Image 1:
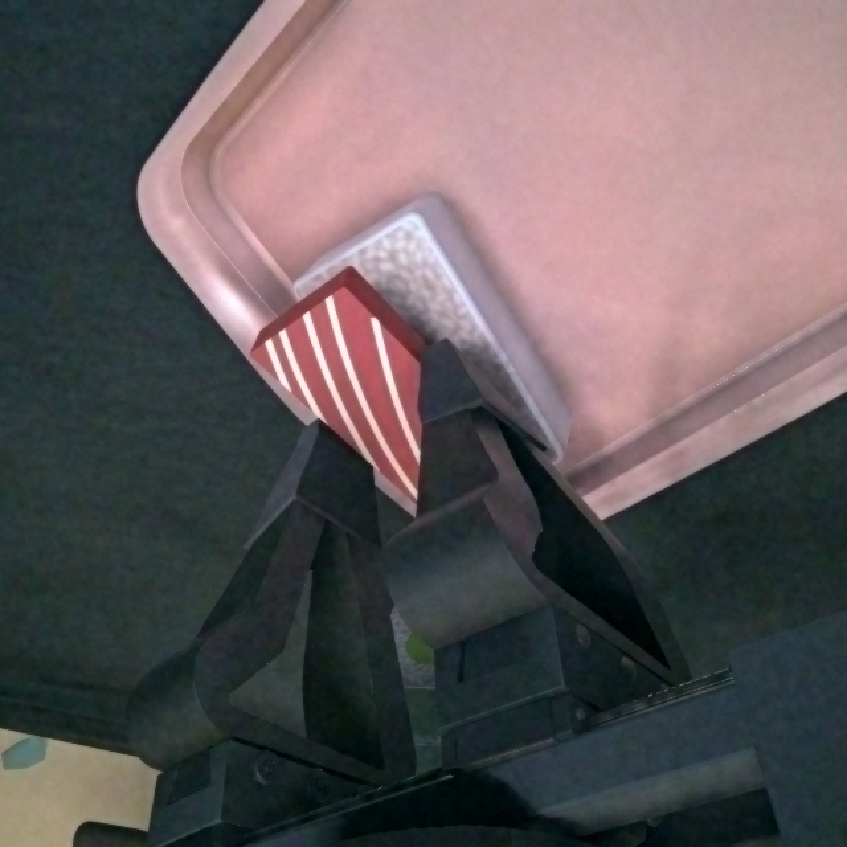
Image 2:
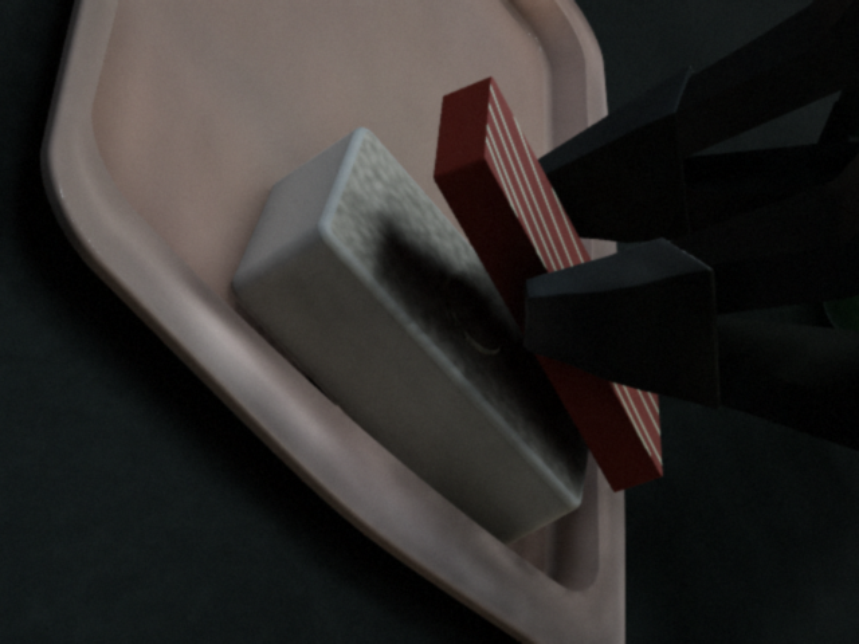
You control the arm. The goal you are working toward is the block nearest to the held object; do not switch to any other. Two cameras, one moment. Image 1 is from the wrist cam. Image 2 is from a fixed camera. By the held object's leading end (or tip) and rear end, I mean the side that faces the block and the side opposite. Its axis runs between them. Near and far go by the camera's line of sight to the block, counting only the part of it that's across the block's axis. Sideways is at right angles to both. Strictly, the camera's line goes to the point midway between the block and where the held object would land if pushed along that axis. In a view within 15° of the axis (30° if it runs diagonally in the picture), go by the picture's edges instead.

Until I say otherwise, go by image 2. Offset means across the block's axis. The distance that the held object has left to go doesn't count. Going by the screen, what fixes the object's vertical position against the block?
Bring it higher
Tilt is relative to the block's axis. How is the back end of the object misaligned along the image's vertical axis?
Tilted down
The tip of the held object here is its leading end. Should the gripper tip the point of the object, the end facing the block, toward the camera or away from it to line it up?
Away from it
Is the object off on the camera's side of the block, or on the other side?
the camera's side
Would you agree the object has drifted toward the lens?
Yes
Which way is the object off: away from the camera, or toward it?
toward
